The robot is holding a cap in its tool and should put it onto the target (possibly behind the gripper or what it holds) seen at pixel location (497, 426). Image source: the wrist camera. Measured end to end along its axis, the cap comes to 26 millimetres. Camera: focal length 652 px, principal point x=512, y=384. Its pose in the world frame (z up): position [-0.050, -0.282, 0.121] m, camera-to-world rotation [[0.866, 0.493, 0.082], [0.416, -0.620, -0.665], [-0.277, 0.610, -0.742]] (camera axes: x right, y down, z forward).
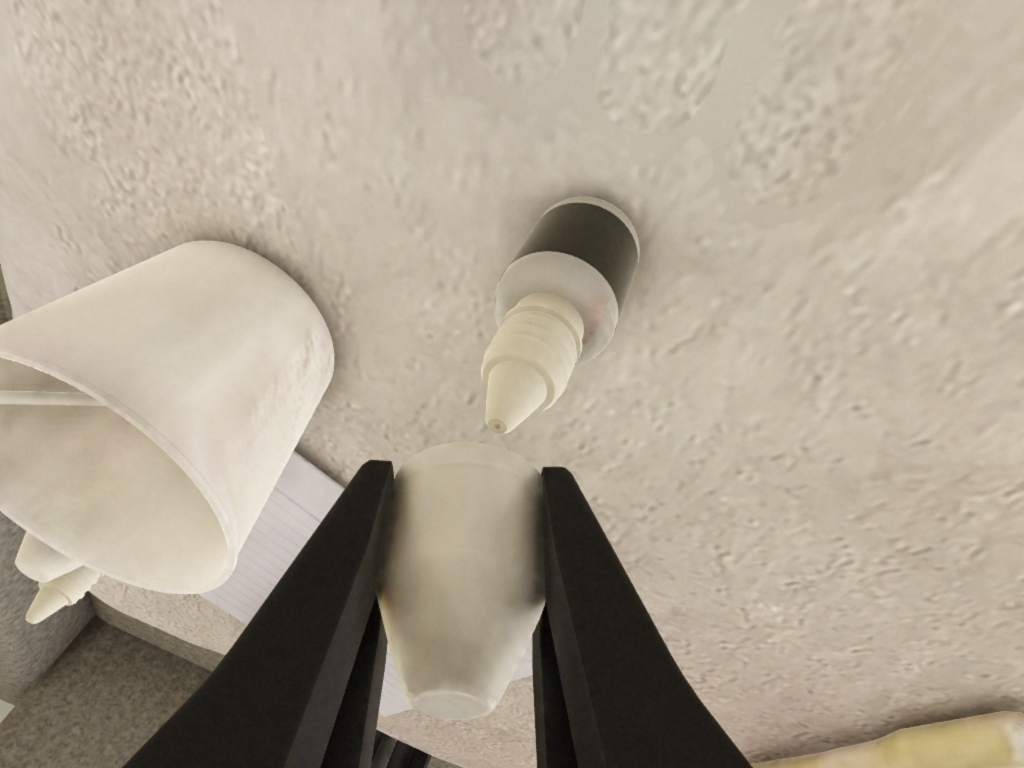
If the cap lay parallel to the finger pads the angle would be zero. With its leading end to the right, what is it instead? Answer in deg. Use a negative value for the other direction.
2
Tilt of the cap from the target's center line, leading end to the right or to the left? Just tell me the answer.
left
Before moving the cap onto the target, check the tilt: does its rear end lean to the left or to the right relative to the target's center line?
right
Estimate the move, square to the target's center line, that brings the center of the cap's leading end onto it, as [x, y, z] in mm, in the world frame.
[-0.3, 0.0, 0.0]
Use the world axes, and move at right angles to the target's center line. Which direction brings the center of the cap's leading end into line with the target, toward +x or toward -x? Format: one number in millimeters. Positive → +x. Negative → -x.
-0.3
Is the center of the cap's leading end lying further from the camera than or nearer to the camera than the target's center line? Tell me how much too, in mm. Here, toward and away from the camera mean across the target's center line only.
0.1 mm further
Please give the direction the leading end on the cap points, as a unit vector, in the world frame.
[-0.25, -0.06, -0.97]
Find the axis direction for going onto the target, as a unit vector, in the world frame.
[0.00, 0.00, -1.00]
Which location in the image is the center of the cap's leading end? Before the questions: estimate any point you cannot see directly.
x=470, y=492
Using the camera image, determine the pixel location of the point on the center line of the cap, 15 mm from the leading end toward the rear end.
x=460, y=602
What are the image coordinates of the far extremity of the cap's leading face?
x=452, y=535
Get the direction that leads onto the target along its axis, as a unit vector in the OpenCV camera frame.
[0.28, -0.61, 0.74]
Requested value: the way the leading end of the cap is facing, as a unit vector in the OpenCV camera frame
[0.03, -0.67, 0.74]
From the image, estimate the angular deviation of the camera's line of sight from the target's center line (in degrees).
46
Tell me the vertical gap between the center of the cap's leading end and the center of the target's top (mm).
12.5
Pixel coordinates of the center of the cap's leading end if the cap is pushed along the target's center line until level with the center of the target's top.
x=499, y=427
